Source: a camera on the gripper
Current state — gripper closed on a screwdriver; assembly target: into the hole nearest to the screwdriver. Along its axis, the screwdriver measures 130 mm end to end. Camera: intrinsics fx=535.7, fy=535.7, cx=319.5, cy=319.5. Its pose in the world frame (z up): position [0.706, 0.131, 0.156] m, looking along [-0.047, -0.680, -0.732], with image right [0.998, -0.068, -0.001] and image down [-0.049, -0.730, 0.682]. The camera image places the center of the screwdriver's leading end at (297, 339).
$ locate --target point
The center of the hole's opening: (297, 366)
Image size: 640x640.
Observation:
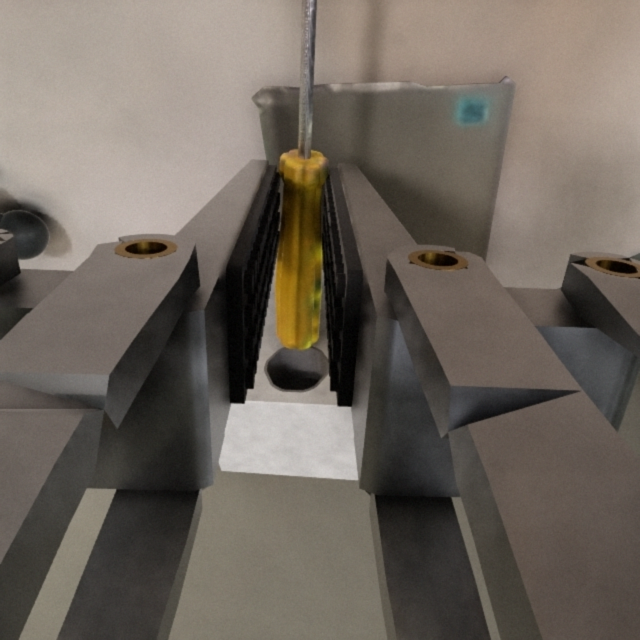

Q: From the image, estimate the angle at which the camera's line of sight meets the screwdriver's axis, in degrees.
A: 48 degrees

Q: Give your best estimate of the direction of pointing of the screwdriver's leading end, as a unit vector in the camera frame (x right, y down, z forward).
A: [-0.05, 0.77, 0.64]

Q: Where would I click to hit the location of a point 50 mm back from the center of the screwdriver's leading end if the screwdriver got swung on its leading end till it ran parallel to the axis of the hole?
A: (277, 192)

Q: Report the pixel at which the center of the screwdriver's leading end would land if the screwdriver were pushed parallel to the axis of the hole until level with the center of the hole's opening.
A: (298, 345)

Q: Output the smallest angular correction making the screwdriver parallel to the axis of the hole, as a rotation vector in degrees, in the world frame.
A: [3, 0, 7]

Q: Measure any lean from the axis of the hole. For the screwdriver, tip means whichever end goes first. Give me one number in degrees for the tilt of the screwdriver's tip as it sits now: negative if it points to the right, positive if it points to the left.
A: +7°

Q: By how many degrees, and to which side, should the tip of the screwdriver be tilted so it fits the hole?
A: 7° to the right

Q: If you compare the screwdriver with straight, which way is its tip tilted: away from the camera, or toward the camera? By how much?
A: Toward the camera, 2 degrees

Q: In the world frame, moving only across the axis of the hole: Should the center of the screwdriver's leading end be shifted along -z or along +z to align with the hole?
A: +z

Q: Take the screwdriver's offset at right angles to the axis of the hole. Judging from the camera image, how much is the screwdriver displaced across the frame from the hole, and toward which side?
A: 1 mm toward the right

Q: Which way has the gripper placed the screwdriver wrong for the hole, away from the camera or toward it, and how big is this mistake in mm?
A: Away from the camera, 9 mm.

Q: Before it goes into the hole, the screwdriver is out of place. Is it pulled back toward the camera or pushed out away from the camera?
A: Pushed out

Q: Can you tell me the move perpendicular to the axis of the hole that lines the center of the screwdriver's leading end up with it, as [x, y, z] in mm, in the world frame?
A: [-0.1, 0.0, 8.7]
